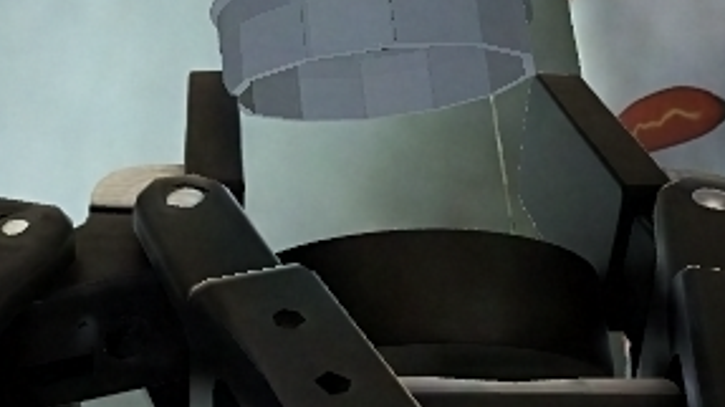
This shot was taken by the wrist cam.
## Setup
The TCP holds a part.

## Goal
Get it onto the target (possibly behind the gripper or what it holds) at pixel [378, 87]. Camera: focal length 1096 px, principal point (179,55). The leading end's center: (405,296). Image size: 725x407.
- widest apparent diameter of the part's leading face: 375 px
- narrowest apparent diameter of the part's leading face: 119 px
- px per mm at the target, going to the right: 7.0
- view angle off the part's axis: 71.9°
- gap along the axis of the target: 29.6 mm
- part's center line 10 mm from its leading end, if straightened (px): (415,371)
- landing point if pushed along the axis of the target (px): (380,87)

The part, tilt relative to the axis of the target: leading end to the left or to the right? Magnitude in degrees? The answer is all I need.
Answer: 1.2° right

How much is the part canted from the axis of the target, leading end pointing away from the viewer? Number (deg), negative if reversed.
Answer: 15.3

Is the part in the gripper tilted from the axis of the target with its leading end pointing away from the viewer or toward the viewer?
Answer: away
